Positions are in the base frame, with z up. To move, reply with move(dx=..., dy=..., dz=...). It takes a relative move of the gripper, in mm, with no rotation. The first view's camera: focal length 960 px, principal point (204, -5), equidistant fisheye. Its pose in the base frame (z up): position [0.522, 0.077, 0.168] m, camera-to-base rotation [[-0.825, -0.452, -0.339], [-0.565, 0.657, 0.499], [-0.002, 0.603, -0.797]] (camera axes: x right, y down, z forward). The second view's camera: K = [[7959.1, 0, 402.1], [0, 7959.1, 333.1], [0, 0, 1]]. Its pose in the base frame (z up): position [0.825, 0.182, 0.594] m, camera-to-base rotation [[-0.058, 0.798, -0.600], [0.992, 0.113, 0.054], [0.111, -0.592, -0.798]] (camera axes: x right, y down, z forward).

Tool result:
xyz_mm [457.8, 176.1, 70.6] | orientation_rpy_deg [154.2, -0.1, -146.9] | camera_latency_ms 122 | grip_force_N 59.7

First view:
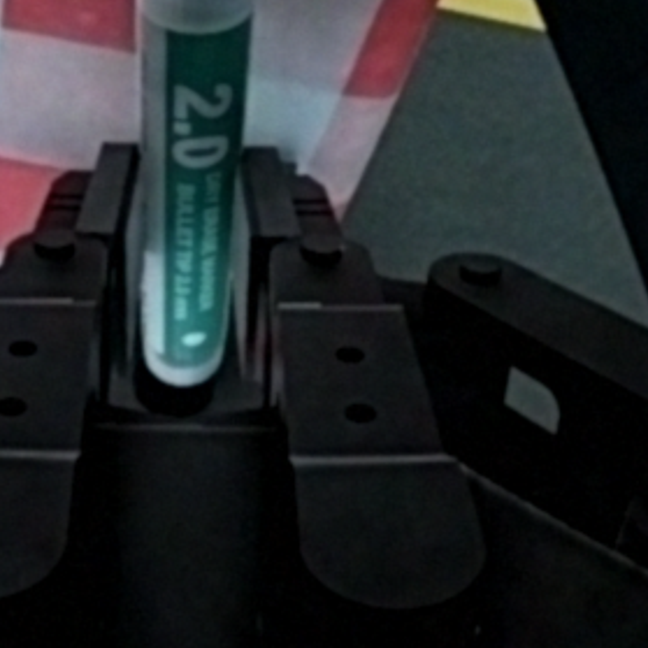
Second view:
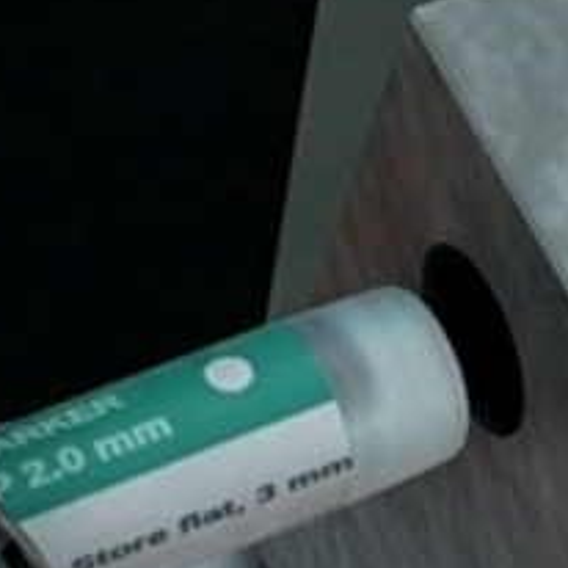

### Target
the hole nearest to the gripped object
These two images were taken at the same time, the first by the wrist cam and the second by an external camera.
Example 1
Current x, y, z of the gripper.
[457.8, 176.1, 70.6]
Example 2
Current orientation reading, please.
[154.2, -0.1, -146.9]
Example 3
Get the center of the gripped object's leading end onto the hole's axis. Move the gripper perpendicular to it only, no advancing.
move(dx=1.5, dy=0.9, dz=4.7)
